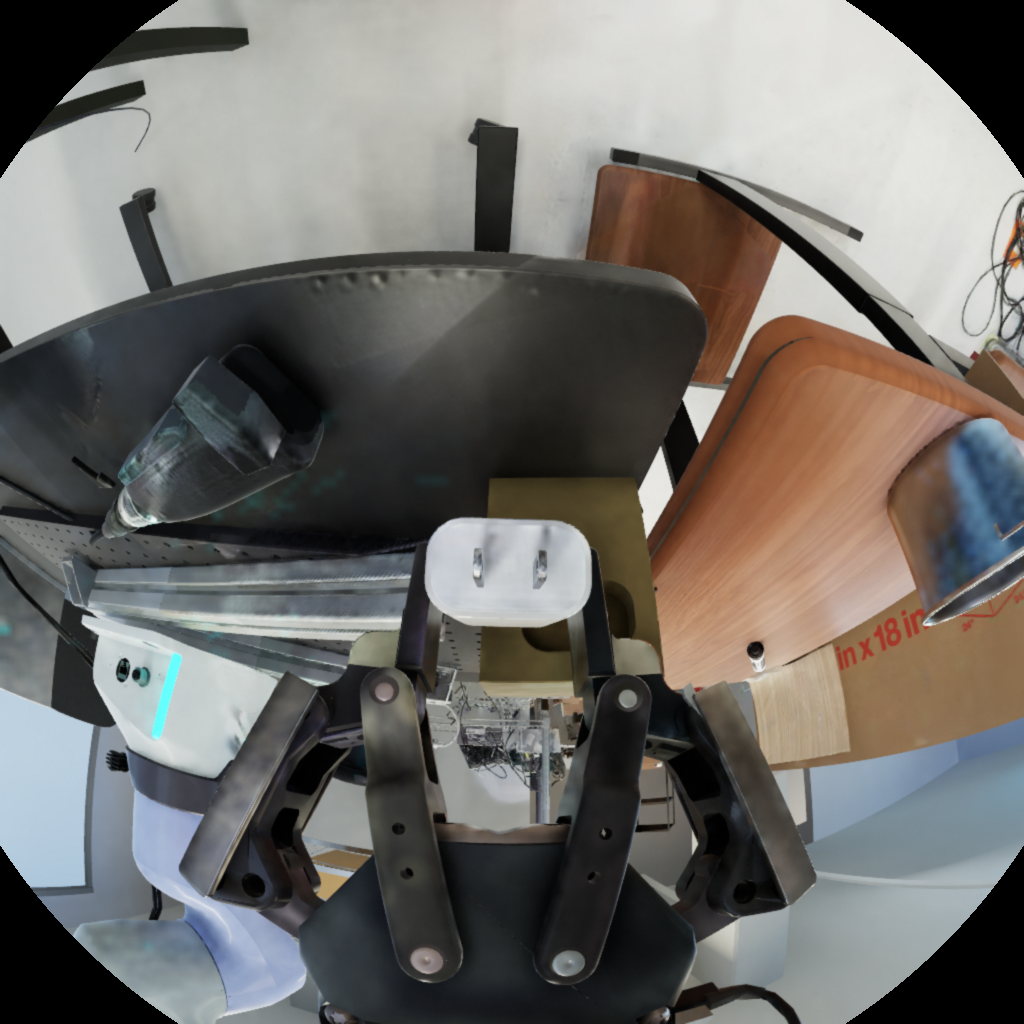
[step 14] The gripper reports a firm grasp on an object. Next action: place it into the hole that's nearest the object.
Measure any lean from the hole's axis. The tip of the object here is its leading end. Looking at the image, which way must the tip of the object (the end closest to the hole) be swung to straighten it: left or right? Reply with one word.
right
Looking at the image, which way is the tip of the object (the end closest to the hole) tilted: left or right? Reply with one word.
left
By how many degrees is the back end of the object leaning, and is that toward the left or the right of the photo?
5.5°, toward the right.
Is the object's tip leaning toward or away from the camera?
It's leaning away from the camera.
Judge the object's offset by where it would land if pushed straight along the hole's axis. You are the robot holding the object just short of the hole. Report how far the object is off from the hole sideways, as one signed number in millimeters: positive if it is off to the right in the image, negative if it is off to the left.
-26.4 mm
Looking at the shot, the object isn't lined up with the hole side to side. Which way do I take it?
Right
